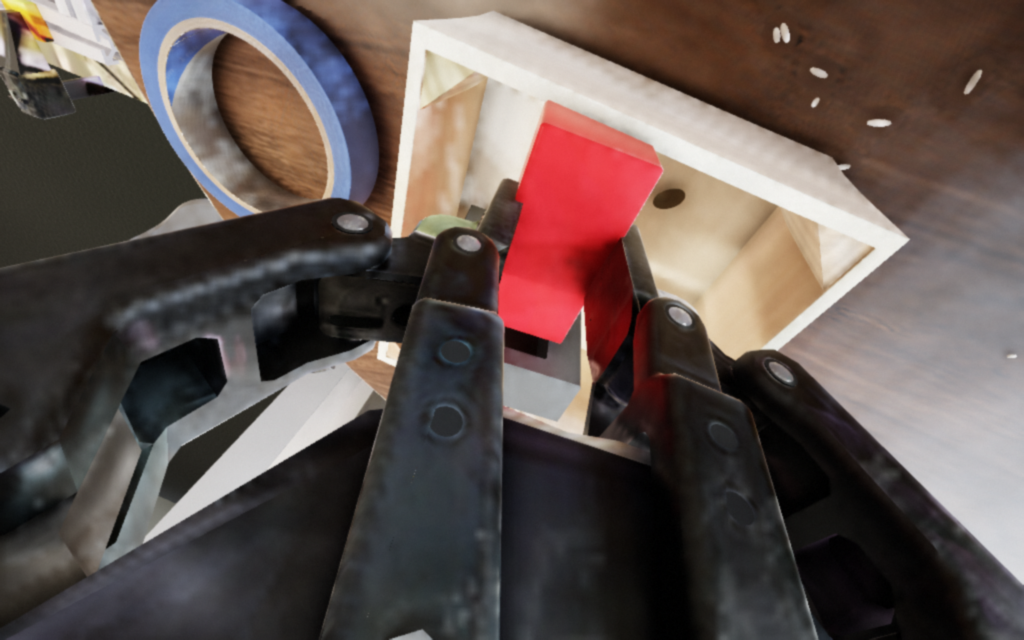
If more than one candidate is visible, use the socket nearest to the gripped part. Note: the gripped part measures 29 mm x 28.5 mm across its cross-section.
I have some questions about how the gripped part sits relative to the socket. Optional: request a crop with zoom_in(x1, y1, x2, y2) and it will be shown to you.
zoom_in(340, 100, 720, 480)
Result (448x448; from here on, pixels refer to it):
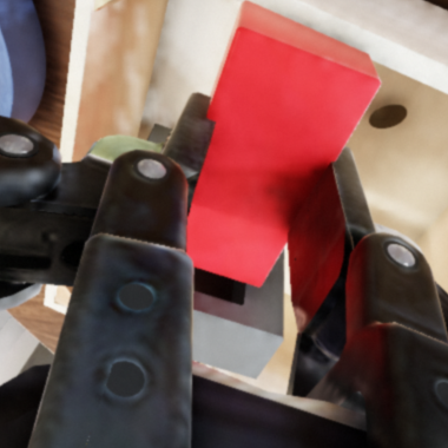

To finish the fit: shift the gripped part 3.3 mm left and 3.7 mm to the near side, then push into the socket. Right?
Yes. It's already straight, so go ahead.

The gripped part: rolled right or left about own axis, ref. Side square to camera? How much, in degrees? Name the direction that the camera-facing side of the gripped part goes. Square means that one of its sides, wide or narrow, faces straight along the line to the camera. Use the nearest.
9.7 degrees right

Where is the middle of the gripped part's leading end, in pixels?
(215, 239)

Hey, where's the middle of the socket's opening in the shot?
(197, 252)

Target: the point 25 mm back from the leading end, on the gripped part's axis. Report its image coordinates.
(247, 169)

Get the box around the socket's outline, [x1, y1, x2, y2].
[133, 205, 250, 306]

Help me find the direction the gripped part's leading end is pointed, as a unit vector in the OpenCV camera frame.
[-0.30, 0.68, 0.66]

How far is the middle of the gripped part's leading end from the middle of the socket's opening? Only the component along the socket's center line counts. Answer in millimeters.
3.8 mm

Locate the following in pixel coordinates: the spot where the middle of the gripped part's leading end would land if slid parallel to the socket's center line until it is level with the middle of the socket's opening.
(211, 248)
